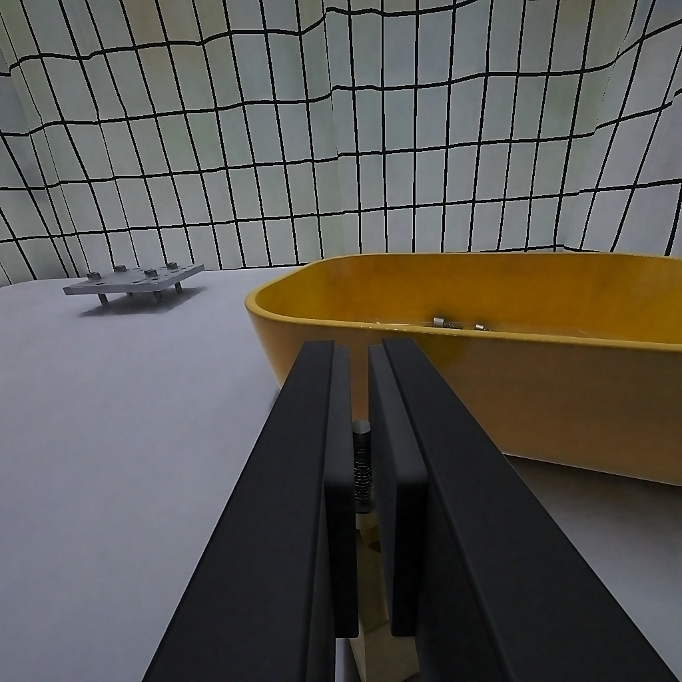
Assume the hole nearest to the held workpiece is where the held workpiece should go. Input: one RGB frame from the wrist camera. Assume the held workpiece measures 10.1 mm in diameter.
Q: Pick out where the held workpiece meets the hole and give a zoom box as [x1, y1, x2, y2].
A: [270, 380, 490, 600]
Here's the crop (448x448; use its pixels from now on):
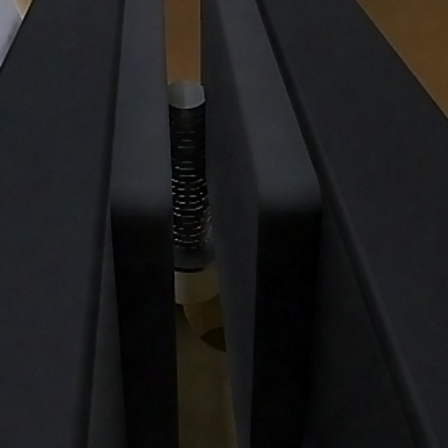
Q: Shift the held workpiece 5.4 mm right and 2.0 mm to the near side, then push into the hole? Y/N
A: No. Swing the held workpiece's top 4.1° to the near side, pivoting on its lower end. Then make that move, and guide it straight in.
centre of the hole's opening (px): (232,299)
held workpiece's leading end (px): (187,268)
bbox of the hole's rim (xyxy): [182, 253, 282, 353]
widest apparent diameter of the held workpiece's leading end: 83 px
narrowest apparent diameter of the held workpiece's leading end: 74 px
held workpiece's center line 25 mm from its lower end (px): (185,101)
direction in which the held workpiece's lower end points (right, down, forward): [0.04, 0.93, 0.36]
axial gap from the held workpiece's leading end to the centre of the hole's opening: 2.4 mm
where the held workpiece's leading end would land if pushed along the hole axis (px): (188,281)
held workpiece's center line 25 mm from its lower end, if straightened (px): (181,113)
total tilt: 4.2°
